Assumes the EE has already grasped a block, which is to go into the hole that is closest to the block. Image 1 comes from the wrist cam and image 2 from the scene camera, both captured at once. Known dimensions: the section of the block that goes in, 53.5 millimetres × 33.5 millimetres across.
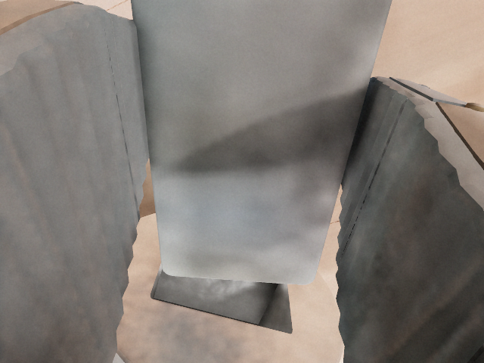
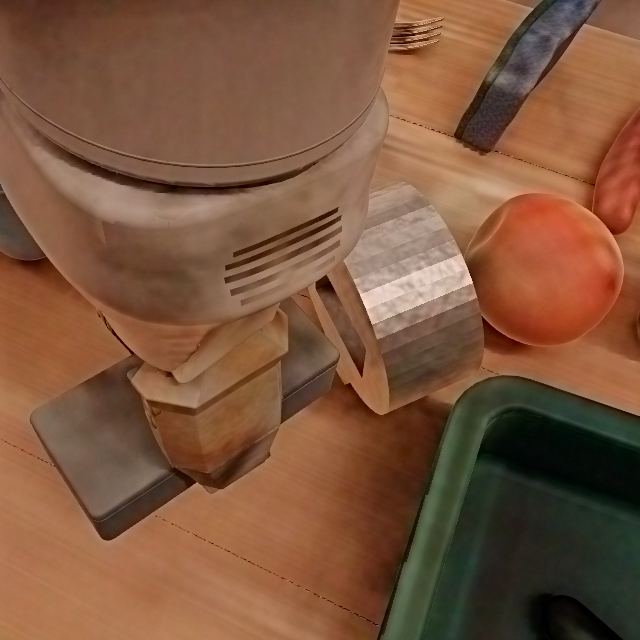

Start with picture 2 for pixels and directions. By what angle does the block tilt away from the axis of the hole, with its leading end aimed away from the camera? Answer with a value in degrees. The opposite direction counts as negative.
15

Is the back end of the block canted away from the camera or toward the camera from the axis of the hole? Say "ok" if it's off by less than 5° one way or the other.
Toward

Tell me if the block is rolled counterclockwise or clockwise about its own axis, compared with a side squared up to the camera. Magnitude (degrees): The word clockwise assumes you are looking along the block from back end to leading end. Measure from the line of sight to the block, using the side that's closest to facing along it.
Counterclockwise, 23°

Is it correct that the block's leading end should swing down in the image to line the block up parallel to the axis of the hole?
Yes
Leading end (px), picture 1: x=239, y=247
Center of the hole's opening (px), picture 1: x=226, y=282
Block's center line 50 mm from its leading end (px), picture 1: x=248, y=133
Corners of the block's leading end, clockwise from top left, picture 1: x=181, y=213, x=301, y=222, x=310, y=287, x=164, y=277
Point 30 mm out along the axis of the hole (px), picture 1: x=249, y=225
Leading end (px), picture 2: x=303, y=331
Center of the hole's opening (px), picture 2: x=338, y=316
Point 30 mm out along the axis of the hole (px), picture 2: x=281, y=340
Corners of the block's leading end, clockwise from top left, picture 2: x=273, y=275, x=343, y=352, x=332, y=386, x=268, y=313
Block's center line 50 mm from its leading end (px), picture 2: x=216, y=386
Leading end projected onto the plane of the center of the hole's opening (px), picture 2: x=338, y=317
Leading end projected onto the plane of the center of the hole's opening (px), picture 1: x=225, y=281

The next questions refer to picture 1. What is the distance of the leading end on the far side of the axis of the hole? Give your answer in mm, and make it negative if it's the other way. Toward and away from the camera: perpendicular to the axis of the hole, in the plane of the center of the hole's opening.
0.5
